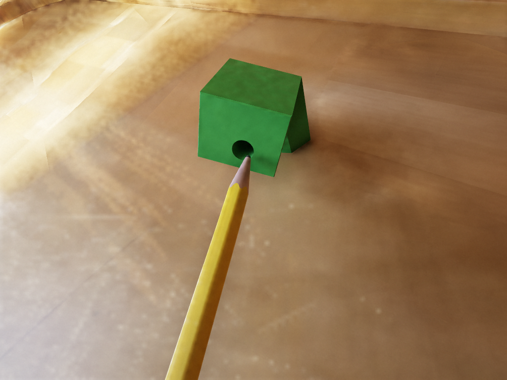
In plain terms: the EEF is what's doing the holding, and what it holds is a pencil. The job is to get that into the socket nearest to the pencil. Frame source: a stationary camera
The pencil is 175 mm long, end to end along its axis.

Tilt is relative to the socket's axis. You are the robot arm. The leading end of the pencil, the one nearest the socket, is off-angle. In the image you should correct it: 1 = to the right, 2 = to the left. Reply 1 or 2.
1
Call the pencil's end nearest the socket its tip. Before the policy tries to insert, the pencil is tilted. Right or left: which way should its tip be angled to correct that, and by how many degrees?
Right, 3.8 degrees
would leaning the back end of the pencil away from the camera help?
no
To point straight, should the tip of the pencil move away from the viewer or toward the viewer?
away
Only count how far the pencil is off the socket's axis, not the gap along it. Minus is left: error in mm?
2.8 mm
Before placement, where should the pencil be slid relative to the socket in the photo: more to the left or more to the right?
It should be slid more to the left.
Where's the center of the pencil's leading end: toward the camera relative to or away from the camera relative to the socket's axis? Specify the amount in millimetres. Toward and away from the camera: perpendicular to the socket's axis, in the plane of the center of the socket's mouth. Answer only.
0.0 mm
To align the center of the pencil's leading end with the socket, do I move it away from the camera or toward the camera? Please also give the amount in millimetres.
0.0 mm
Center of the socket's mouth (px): [242, 150]
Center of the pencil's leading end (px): [248, 156]
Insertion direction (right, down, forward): [0.21, -0.65, 0.73]
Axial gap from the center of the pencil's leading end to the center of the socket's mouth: 1.7 mm
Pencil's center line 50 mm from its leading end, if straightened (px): [200, 277]
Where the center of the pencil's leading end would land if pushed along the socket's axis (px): [249, 153]
